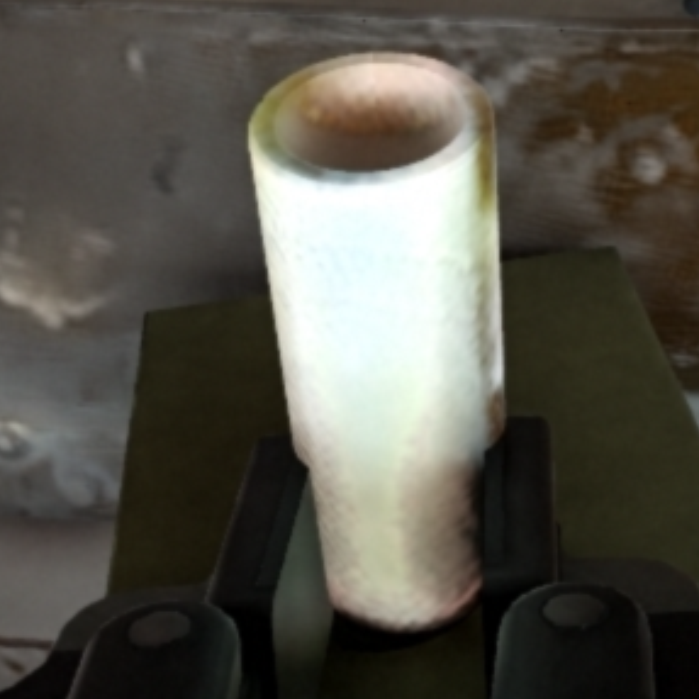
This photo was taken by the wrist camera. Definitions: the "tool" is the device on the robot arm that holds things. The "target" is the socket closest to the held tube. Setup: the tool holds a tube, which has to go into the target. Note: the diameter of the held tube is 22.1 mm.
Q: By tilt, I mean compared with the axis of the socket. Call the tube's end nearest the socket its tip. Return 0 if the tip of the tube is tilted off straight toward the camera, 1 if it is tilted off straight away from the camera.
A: 1

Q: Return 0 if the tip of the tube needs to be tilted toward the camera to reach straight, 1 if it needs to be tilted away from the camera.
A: 0

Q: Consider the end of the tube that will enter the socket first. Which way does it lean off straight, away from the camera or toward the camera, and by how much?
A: Away from the camera, 11°

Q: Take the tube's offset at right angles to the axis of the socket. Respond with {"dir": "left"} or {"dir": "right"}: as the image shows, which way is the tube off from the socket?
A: {"dir": "right"}
